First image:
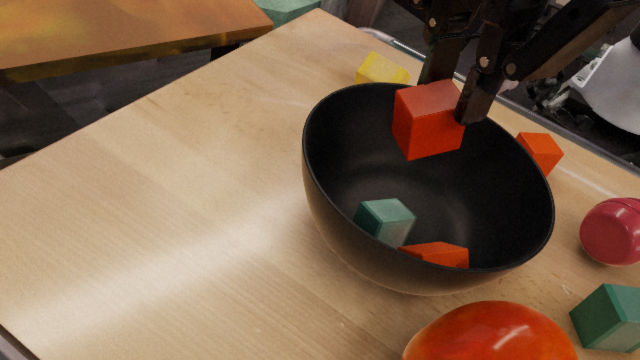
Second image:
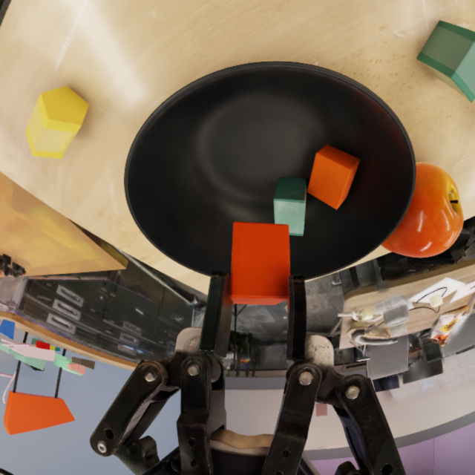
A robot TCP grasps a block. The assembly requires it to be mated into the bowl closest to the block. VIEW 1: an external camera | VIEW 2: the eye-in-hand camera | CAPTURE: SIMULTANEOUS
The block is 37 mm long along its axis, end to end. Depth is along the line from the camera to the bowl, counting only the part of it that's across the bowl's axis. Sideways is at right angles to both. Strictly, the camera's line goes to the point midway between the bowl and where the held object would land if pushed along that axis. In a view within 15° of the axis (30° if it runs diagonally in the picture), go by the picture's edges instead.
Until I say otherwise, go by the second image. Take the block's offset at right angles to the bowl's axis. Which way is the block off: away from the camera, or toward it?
away

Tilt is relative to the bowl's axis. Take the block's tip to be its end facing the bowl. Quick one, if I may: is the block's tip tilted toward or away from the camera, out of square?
Toward

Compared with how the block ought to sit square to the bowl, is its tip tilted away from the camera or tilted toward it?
Toward it

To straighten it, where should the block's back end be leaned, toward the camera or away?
It should be leaned toward the camera.

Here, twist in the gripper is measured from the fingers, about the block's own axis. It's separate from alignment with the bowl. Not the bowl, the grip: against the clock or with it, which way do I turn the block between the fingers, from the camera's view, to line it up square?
against

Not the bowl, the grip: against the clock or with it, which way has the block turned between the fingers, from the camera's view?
with

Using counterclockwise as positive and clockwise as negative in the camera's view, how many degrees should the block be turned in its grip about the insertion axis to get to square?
+12°

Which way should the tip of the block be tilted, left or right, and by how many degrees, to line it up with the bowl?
Left, 3 degrees

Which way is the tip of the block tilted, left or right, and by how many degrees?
Right, 3 degrees

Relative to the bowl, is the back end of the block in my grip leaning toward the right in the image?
No

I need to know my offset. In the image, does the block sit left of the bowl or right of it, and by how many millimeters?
Left of it, 9.6 mm

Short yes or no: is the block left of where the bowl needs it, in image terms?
Yes
